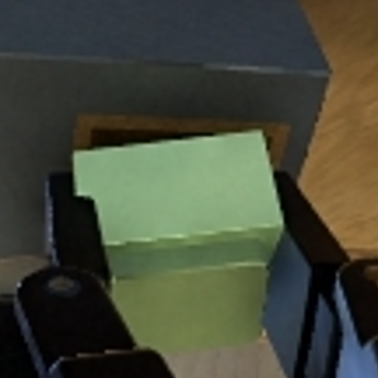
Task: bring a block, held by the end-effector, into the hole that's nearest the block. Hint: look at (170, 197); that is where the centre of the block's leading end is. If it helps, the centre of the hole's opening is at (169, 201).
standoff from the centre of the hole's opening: 4.3 mm
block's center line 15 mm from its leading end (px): (180, 268)
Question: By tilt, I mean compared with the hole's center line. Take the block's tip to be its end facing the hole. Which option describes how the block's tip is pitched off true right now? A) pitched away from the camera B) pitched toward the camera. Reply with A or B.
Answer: B
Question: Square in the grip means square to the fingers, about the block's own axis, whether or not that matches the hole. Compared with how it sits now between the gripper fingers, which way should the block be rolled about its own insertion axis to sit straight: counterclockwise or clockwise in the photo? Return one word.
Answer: clockwise
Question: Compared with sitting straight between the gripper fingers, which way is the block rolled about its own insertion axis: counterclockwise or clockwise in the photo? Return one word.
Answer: counterclockwise
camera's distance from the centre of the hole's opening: 18.0 cm
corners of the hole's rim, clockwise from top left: (91, 127), (273, 136), (234, 265), (72, 260)
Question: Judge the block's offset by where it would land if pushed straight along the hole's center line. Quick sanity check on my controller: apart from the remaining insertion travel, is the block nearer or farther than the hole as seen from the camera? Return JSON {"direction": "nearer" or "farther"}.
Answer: {"direction": "nearer"}
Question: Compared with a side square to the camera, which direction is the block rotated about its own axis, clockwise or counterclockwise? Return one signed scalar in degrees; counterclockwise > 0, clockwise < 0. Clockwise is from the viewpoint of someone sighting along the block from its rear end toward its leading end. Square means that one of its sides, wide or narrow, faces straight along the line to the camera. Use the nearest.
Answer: -4
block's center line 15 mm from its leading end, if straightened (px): (181, 258)
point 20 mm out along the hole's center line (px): (183, 280)
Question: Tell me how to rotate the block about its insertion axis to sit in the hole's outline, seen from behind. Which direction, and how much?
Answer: Clockwise, 12 degrees
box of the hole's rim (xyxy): [72, 127, 273, 265]
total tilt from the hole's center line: 11°
